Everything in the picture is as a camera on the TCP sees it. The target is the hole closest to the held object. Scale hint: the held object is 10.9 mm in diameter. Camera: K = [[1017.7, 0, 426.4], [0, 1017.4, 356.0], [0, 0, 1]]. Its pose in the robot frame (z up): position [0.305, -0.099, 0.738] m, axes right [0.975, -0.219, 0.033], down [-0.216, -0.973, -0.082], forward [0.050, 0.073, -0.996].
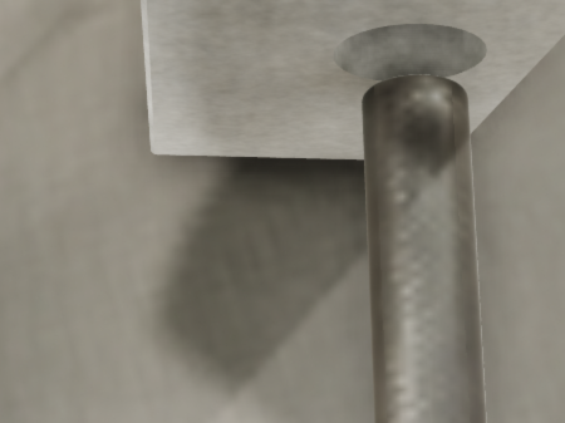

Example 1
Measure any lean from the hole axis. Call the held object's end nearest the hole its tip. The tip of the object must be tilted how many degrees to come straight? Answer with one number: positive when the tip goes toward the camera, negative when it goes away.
+5°
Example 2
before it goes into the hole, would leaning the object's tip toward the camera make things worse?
no
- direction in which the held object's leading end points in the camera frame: [-0.05, -0.99, 0.16]
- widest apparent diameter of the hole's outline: 154 px
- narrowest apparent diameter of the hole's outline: 58 px
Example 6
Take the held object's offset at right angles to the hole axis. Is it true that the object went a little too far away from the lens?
Yes
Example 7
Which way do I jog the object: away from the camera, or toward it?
toward
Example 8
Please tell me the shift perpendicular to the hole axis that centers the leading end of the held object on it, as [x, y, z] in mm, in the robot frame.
[-0.4, 0.1, 2.6]
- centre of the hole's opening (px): (410, 55)
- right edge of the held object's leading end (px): (467, 91)
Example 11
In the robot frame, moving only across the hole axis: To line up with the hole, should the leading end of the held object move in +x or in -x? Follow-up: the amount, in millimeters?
-x, 0.4 mm
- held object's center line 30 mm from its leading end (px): (428, 384)
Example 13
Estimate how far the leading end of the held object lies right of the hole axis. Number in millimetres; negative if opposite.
0.3
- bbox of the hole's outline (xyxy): [333, 23, 486, 82]
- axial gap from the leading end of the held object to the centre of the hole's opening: 3.1 mm
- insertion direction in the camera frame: [-0.04, -1.00, 0.08]
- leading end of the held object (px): (414, 94)
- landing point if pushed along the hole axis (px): (413, 64)
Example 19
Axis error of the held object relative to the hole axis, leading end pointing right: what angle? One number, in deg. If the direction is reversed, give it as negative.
0
